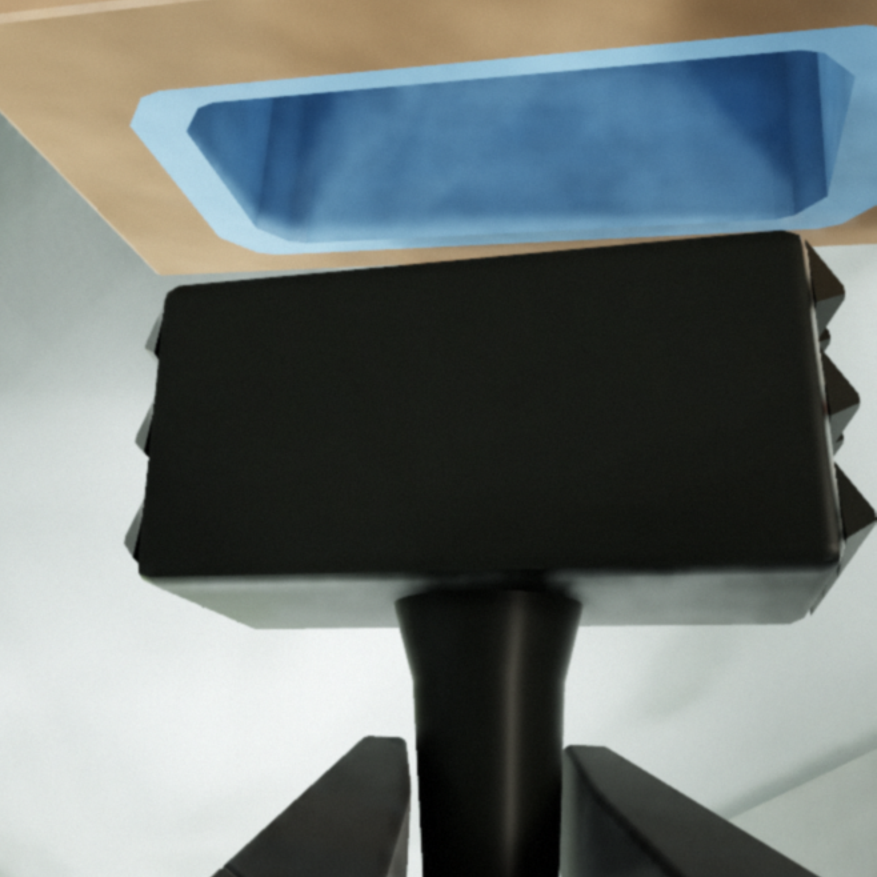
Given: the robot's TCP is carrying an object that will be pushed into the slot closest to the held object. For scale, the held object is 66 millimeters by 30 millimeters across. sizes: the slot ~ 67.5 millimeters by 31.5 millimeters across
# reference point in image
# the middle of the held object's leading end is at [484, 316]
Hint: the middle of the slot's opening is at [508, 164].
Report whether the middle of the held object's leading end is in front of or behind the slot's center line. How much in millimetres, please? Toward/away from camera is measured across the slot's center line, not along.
In front, 0.3 mm
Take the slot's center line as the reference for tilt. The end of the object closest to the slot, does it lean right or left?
It leans left.
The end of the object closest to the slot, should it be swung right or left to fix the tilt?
It should be swung right.
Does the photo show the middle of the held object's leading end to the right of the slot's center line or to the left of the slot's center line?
Left
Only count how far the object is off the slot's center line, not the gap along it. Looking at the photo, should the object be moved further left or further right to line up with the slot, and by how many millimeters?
Further right, 1.8 mm
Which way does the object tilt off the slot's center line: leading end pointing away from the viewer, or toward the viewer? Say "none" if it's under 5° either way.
none
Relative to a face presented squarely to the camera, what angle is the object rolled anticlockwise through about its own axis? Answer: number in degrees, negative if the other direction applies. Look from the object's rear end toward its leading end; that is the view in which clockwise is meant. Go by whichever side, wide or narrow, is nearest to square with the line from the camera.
9
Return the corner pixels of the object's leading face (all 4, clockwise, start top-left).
[153, 280], [814, 218], [783, 348], [255, 384]
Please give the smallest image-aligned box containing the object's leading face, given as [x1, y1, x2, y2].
[153, 218, 814, 384]
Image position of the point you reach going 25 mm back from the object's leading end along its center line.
[487, 554]
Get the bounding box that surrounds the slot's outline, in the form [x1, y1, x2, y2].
[167, 44, 862, 245]
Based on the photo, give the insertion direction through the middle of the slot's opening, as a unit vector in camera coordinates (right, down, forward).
[0.08, -0.94, 0.34]
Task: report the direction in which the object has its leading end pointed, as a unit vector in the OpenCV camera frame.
[0.03, -0.93, 0.36]
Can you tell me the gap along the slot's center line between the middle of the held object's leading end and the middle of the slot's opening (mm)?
18.5 mm
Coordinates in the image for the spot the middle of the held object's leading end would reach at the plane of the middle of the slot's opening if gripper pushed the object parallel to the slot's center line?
[492, 162]
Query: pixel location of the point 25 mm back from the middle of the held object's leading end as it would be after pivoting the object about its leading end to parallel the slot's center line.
[472, 554]
